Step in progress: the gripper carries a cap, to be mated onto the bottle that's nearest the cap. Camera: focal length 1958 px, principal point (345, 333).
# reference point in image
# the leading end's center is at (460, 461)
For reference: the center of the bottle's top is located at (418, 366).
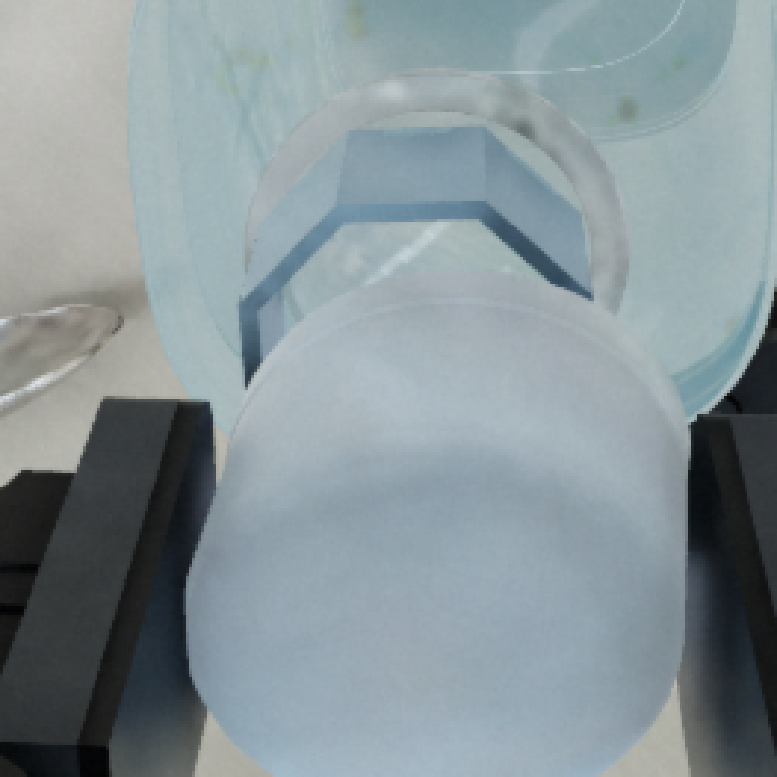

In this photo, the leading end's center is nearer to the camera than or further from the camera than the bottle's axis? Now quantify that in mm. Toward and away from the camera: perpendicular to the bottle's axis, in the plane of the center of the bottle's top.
further, 4 mm

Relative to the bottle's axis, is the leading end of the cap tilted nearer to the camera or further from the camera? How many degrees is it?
nearer, 8.2°
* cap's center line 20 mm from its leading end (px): (457, 653)
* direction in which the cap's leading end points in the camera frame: [0.06, -0.54, 0.84]

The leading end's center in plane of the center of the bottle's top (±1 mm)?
no
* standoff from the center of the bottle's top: 8 mm
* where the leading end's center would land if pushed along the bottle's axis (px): (460, 411)
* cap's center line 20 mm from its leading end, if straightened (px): (460, 616)
